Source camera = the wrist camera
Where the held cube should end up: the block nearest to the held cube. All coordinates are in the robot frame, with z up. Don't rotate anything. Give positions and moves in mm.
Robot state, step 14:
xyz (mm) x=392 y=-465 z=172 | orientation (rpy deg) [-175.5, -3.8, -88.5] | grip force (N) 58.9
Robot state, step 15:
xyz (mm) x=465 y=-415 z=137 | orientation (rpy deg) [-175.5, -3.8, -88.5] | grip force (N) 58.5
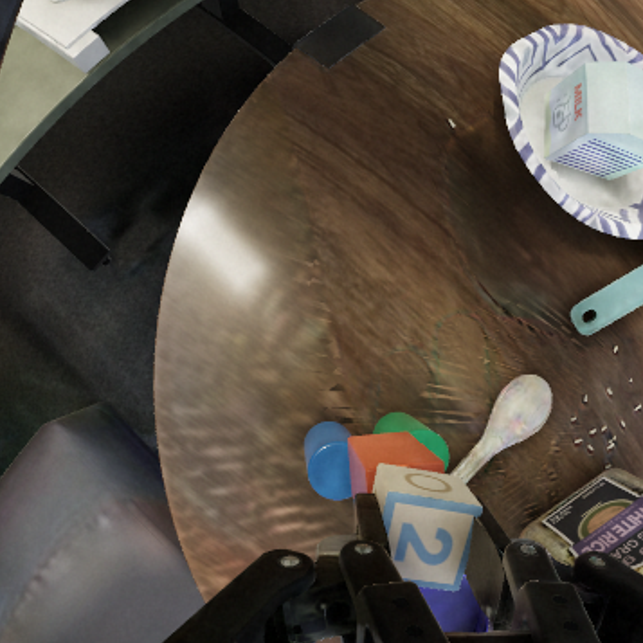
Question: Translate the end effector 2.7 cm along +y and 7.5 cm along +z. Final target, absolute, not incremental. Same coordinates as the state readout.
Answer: x=465 y=-388 z=212
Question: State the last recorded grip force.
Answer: 58.5 N
